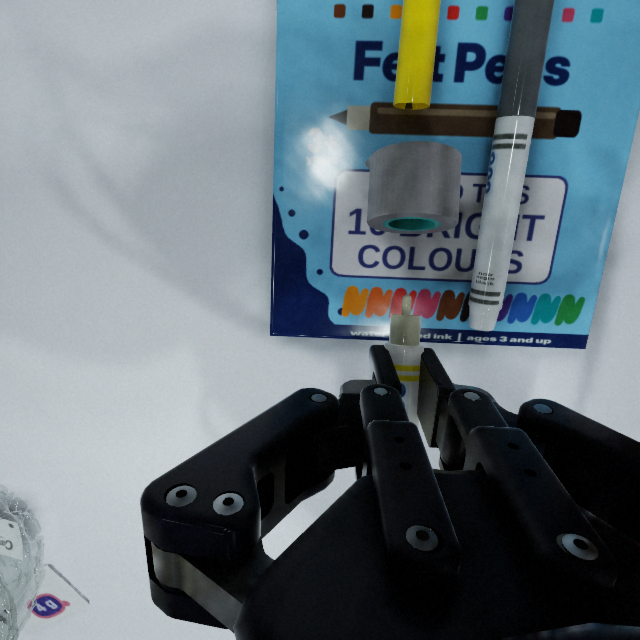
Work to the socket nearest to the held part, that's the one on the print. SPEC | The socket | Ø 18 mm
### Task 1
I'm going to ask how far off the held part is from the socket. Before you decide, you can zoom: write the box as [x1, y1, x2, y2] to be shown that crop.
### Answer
[280, 180, 550, 450]
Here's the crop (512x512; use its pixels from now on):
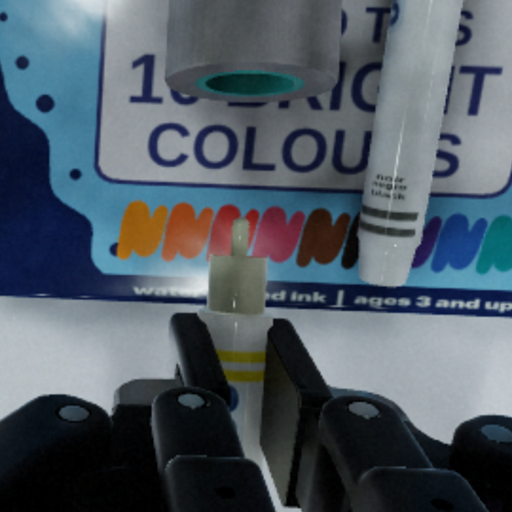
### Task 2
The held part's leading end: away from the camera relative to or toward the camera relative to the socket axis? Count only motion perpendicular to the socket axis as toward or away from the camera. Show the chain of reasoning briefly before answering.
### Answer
Leading end at (241, 217), socket at (249, 84)
Gap along the axis ≈ 27.6 mm
Pushed straight in, it lands at (248, 80)
Its miss has a component of 3.9 px toward the camera
Scale that way ≈ 1.19 px/mm
Offset = 3.9 / 1.19 = 3.3 mm
So: toward
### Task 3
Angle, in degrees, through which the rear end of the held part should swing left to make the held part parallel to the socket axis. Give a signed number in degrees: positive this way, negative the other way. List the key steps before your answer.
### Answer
Leading end at (241, 217)
30 mm back along its center line: (231, 364)
If it were straight, that would be at (233, 366)
The difference has a component of 1.6 px left
At about 5.04 px/mm, that's 1.6 / 5.04 = 0.3 mm
Its rear end leans asin(0.3 / 30) = 1° that way, so its leading end points right
So: -1
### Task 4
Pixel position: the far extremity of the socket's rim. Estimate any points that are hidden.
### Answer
(248, 94)
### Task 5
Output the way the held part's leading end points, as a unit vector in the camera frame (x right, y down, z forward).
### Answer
[0.05, -1.00, -0.06]
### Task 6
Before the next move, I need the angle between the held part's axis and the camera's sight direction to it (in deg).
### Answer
90
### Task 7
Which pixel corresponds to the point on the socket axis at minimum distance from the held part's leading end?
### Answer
(242, 218)
